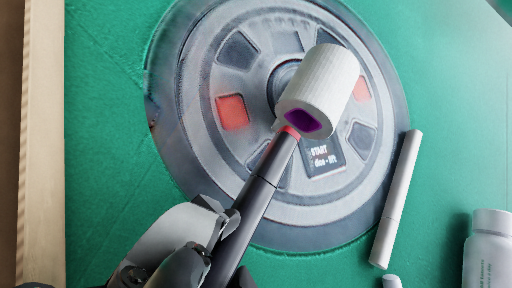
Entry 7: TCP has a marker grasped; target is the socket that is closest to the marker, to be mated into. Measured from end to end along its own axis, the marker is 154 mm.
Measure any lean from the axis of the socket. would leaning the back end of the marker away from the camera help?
yes

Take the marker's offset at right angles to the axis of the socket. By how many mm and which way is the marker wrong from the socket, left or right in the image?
3.6 mm left

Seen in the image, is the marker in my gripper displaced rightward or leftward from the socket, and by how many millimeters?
Leftward, 3.6 mm
